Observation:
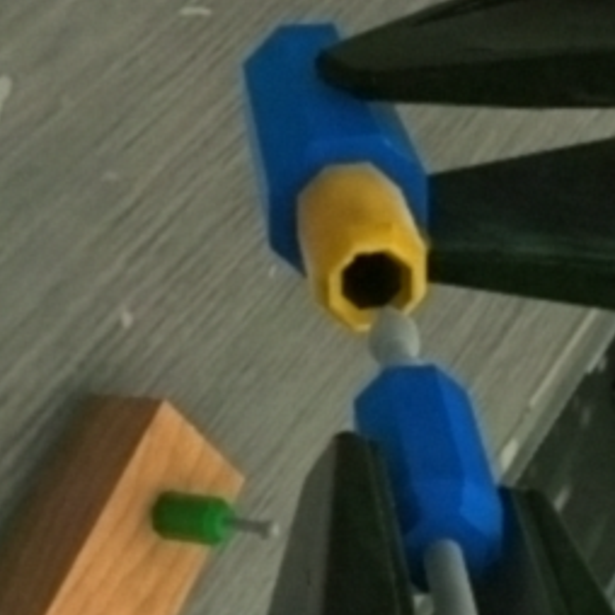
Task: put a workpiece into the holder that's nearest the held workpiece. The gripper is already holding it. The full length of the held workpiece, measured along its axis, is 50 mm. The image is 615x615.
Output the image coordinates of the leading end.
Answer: [387, 313]
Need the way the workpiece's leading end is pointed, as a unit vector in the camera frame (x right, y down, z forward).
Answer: [-0.13, -0.24, 0.96]
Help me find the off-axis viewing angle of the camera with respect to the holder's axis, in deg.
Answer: 27.8 degrees
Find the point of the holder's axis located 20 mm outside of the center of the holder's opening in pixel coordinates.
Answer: [401, 395]
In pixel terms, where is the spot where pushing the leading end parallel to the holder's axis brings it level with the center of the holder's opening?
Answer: [372, 256]
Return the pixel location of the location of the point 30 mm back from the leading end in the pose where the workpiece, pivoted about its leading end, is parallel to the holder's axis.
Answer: [439, 514]
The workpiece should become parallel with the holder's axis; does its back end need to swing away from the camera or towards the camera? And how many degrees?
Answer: away, 0.8 degrees
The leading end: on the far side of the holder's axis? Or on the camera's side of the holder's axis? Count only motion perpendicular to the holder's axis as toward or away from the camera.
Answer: camera's side
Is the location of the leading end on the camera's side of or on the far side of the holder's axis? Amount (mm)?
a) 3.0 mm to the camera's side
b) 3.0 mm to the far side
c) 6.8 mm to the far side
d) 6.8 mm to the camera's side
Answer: a
